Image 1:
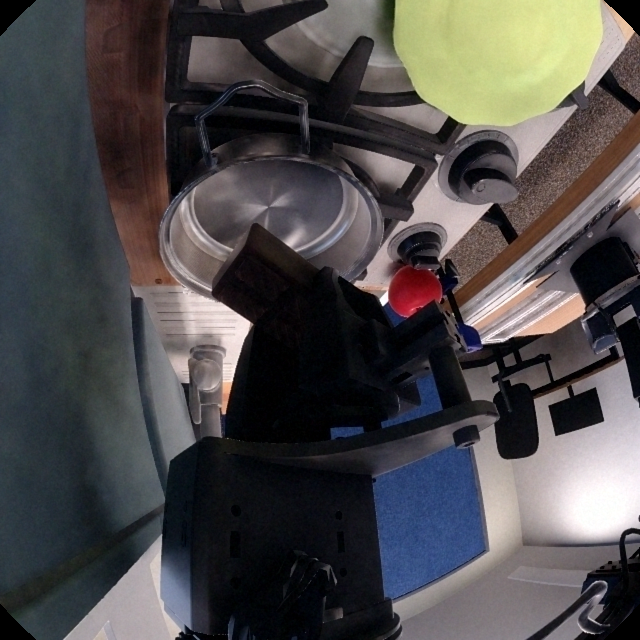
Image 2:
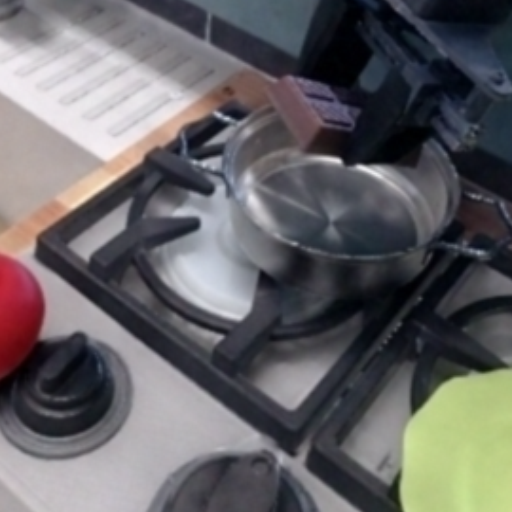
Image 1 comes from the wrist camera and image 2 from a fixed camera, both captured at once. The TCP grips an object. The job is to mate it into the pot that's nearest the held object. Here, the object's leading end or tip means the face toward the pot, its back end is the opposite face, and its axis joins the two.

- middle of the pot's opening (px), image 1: (272, 252)
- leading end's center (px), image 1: (303, 304)
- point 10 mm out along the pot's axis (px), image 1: (273, 271)
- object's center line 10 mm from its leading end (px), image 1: (299, 321)
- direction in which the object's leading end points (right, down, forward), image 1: [0.11, -0.65, 0.75]
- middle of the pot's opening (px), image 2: (340, 168)
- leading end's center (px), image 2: (341, 130)
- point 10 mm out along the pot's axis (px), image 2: (343, 149)
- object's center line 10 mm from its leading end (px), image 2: (356, 112)
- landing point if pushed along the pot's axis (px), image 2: (331, 183)
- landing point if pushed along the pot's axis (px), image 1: (295, 250)
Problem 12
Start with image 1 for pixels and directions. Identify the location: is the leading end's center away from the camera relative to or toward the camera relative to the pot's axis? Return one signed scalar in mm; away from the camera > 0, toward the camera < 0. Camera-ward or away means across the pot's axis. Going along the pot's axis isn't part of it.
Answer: 1
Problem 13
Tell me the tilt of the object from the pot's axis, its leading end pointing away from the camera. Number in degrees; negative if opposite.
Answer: 24
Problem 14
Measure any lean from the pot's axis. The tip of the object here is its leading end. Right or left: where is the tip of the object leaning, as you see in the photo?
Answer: right
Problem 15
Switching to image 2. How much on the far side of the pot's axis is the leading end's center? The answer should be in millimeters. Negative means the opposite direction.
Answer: -10
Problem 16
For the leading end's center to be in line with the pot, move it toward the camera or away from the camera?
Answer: away
